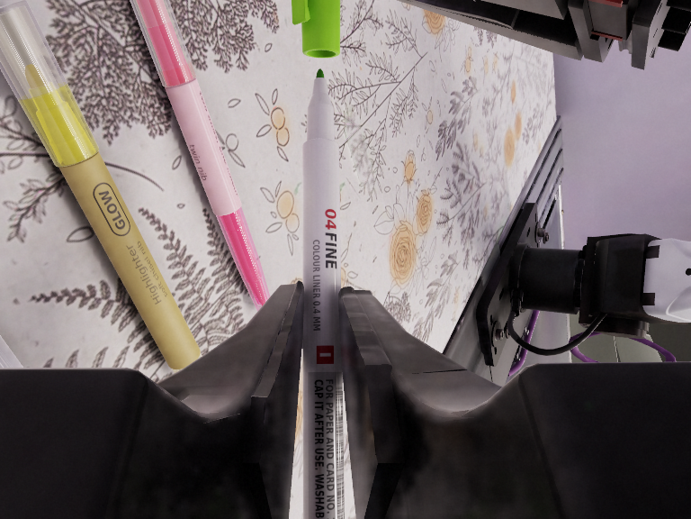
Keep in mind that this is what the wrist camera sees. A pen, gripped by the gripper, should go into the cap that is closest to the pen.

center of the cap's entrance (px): x=321, y=53
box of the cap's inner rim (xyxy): [307, 50, 335, 56]
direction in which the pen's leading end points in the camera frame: [-0.02, -0.98, 0.20]
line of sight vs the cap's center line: 77°
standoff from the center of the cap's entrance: 5.2 mm
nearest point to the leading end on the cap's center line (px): x=321, y=71
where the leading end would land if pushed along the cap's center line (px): x=320, y=50
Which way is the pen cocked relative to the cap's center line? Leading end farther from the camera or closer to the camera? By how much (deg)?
19° farther
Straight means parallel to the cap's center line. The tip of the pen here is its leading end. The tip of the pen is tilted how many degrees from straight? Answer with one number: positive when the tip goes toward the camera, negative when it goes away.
-19°
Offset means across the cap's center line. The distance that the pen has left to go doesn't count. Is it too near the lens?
Yes
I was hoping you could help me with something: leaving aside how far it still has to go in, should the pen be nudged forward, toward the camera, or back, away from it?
back
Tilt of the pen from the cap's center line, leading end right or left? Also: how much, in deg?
0°
